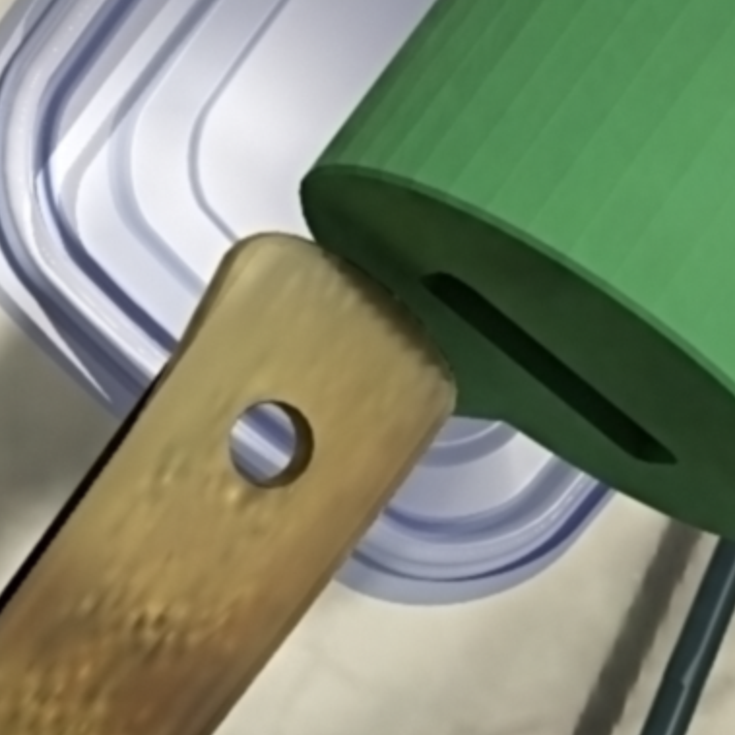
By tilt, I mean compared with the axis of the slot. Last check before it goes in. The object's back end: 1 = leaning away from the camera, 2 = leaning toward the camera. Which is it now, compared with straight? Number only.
1

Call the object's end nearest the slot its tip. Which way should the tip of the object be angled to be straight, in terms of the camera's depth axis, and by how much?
Away from the camera, 2.5°

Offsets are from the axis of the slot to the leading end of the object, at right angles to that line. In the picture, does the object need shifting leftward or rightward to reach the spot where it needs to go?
It needs shifting rightward.

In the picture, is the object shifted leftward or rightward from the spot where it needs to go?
It's shifted leftward.
